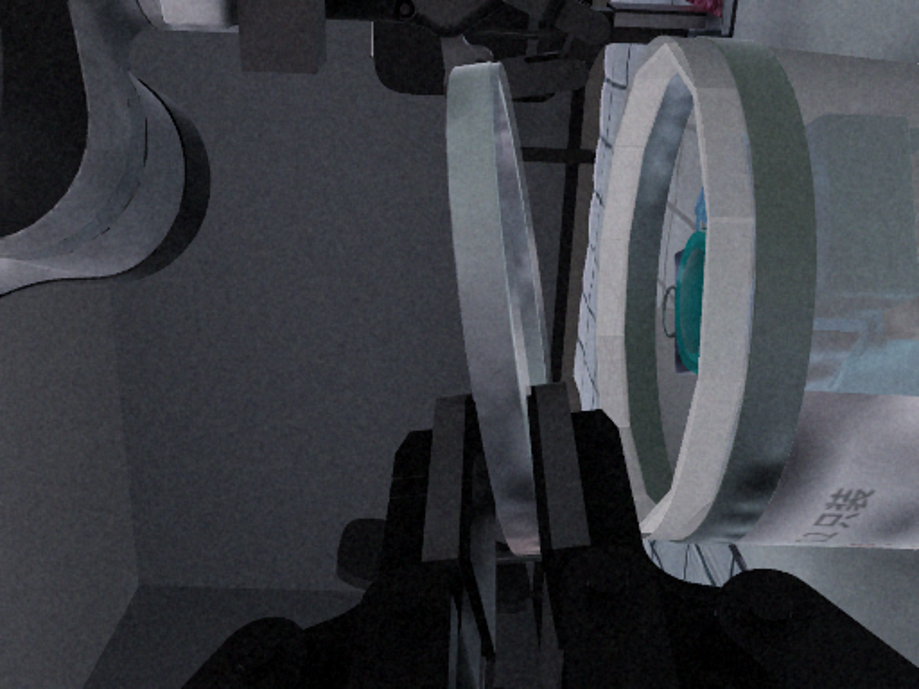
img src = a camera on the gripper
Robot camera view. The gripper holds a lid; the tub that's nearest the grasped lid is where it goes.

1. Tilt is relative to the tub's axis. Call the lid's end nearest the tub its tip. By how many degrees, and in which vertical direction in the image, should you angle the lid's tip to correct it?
9° down
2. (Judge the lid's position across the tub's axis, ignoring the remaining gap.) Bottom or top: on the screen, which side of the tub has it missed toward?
bottom
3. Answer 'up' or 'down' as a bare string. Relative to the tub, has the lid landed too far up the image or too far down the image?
down
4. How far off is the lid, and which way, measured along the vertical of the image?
5 mm toward the bottom
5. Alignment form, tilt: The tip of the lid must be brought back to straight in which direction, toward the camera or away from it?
The tip must be brought back 9° away from the camera.
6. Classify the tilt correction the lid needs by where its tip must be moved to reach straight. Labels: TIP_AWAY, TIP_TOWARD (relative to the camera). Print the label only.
TIP_AWAY
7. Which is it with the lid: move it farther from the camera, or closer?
Move it closer to the camera, 10 mm.
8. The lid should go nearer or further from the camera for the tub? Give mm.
Nearer, 10 mm.
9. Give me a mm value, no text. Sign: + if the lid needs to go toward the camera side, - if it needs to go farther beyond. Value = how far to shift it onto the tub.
10
